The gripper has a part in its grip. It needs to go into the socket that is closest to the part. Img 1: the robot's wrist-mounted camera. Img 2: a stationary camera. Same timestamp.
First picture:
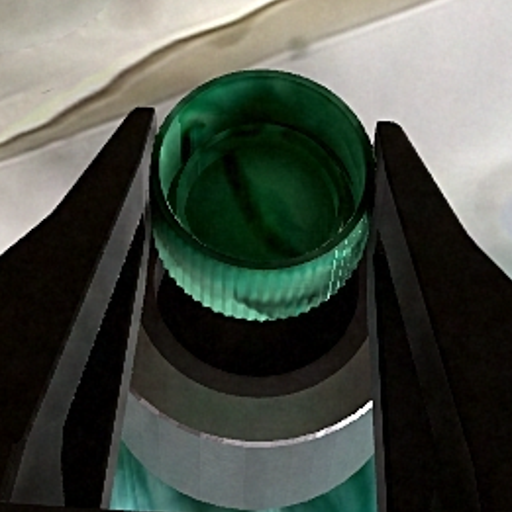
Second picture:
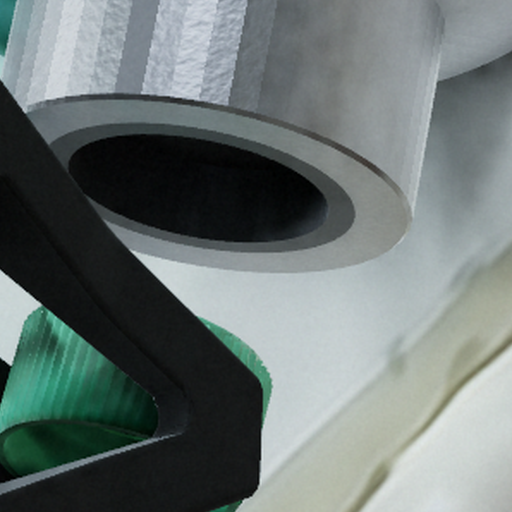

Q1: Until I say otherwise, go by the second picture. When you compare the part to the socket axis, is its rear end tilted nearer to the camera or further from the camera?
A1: Nearer

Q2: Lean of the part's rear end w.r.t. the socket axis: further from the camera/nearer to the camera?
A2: Nearer

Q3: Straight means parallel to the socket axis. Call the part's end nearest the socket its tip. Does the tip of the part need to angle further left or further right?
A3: Further left

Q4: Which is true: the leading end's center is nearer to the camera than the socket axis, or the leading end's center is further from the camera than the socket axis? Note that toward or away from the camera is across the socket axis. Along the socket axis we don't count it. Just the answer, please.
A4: Nearer
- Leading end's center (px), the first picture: (259, 219)
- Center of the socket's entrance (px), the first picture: (256, 277)
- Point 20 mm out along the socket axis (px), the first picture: (261, 212)
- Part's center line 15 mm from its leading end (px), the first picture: (262, 170)
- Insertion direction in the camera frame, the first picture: [-0.03, 0.69, 0.72]
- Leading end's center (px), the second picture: (149, 350)
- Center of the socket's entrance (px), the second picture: (198, 189)
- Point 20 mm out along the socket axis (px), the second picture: (169, 337)
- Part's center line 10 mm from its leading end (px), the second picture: (130, 423)
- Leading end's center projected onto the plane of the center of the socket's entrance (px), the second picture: (182, 180)
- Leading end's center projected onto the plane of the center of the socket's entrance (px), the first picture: (255, 293)

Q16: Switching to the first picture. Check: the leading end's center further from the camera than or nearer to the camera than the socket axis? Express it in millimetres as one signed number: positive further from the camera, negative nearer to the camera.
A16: -2.9

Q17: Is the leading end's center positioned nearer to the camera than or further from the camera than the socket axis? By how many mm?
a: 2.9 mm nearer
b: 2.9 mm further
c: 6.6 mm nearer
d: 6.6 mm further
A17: a
